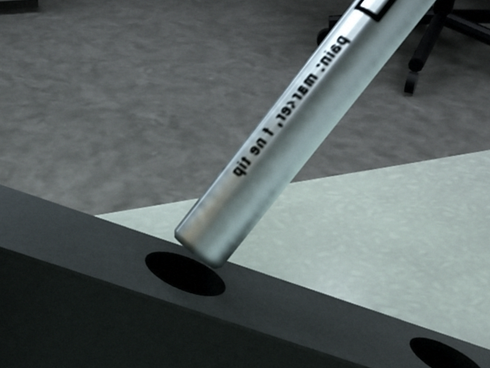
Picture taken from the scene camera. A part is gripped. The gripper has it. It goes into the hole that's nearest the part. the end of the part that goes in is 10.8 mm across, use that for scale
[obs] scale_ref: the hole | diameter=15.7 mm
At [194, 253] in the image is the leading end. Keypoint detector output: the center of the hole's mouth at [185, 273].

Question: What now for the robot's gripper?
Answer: Swing the part's tail end 16 degrees to the left and 17 degrees toward the viewer, pivoting on its leading end. Then guide it straight in.
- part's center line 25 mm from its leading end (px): [284, 139]
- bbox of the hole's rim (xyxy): [144, 251, 225, 296]
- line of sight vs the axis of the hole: 68 degrees
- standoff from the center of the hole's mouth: 0.45 cm
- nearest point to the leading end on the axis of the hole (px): [194, 251]
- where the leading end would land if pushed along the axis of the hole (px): [185, 274]
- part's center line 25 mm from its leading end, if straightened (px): [248, 121]
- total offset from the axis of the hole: 0.07 cm
